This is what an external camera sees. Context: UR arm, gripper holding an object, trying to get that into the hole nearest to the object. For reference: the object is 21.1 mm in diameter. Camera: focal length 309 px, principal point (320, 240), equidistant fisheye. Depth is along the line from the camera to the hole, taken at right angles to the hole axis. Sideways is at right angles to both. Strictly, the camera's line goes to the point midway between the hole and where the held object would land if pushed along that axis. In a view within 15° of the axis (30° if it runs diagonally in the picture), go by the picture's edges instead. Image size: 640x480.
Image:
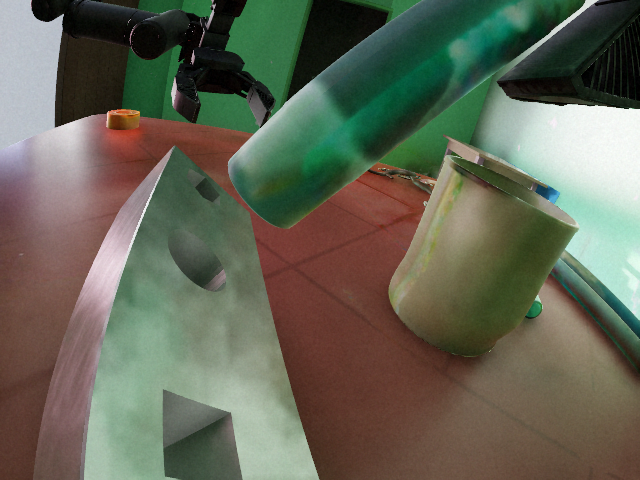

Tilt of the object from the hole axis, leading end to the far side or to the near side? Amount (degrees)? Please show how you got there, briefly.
If it were straight, the object would be seen about 78° from end-on
It's seen about 71° from end-on
Its rear end leans 78 - 71 = 7° to the near side, so its leading end points to the far side
Final answer: 7° to the far side
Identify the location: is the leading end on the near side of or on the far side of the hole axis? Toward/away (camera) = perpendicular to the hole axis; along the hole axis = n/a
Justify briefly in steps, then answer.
Leading end at (259, 194), hole at (198, 259)
Gap along the axis ≈ 28.4 mm
Pushed straight in, it lands at (176, 272)
Its miss has a component of 24.4 px to the near side
Scale that way ≈ 1.88 px/mm
Offset = 24.4 / 1.88 = 13.0 mm
Final answer: Near side
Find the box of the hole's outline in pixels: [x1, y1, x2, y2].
[167, 229, 226, 291]
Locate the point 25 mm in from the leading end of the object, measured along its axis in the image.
(350, 116)
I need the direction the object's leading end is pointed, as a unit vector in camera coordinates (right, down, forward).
[-0.76, 0.59, 0.28]
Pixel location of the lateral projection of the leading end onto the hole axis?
(271, 192)
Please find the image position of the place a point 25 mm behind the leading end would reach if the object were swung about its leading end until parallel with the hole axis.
(349, 118)
